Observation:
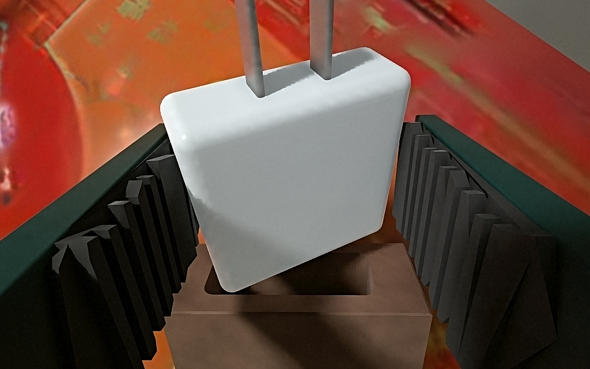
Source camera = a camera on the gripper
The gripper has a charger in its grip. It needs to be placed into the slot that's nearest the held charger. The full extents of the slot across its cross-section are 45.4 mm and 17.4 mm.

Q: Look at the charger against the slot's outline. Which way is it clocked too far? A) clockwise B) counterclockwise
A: B

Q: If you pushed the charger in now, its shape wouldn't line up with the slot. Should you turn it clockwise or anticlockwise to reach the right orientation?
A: Turn it clockwise.

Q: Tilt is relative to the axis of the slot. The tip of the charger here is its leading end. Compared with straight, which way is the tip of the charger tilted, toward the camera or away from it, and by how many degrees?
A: Away from the camera, 16°

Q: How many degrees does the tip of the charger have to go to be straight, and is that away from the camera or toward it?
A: 16°, toward the camera

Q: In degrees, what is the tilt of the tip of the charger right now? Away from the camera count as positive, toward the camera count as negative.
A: +16°

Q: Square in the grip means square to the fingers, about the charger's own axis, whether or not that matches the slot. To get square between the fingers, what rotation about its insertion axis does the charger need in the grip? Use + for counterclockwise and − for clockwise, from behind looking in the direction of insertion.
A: -25°

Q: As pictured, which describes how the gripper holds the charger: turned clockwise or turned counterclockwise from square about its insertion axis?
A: It's held turned counterclockwise from square.

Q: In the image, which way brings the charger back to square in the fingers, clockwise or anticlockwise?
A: clockwise

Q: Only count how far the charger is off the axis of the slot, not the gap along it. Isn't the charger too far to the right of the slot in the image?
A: Yes
